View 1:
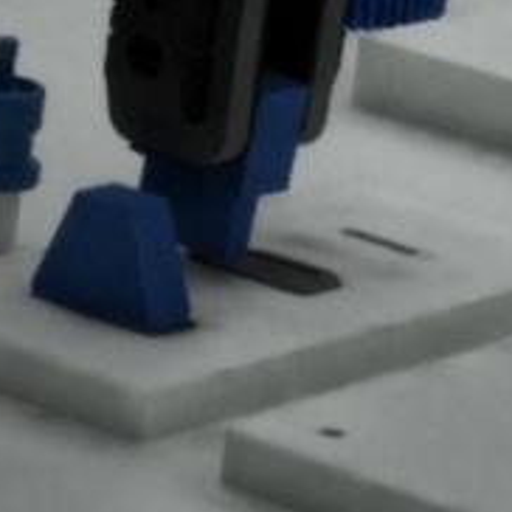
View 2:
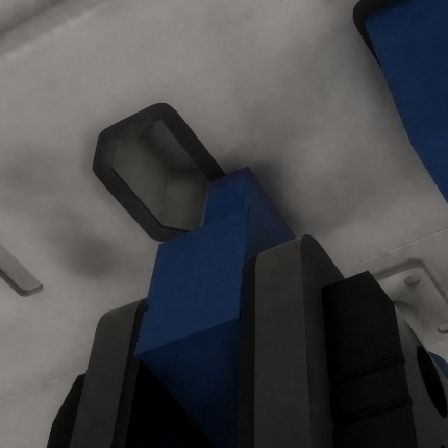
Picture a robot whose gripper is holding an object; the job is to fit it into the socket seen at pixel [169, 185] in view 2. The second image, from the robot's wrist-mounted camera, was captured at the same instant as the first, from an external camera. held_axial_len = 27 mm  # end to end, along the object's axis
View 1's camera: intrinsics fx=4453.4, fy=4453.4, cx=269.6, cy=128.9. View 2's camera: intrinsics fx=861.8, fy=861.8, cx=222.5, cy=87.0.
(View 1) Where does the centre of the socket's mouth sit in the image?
(270, 269)
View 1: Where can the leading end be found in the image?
(193, 240)
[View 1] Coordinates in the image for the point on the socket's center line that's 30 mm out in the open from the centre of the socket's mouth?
(295, 73)
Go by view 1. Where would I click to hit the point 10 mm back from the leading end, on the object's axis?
(206, 176)
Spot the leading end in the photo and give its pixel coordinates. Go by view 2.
(255, 228)
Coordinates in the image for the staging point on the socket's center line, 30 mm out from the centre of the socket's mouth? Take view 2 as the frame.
(145, 387)
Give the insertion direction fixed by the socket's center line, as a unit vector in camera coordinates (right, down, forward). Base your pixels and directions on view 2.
[0.03, -0.57, 0.82]
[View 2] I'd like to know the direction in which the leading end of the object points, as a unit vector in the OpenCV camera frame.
[0.09, -0.50, 0.86]
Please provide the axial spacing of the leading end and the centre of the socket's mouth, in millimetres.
3.1
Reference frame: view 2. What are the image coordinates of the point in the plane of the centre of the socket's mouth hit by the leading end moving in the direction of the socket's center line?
(255, 211)
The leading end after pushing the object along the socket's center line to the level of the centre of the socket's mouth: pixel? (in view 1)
(190, 260)
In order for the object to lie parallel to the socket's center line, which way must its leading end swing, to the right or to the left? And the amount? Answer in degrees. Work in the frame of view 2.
4 deg left
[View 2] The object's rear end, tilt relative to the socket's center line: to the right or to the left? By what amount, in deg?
4 deg left
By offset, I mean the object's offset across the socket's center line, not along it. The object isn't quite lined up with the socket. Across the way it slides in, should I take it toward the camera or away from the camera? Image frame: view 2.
toward
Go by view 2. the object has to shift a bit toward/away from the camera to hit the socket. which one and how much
toward, 3.7 mm
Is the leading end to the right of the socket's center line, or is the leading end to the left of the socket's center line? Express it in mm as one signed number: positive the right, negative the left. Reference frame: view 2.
11.3
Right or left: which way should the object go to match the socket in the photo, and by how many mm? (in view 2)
Left, 11.3 mm
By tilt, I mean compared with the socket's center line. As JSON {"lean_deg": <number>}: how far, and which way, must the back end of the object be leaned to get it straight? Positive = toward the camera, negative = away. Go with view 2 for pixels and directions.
{"lean_deg": -4}
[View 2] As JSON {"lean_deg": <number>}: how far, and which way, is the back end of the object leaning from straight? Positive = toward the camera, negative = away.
{"lean_deg": 4}
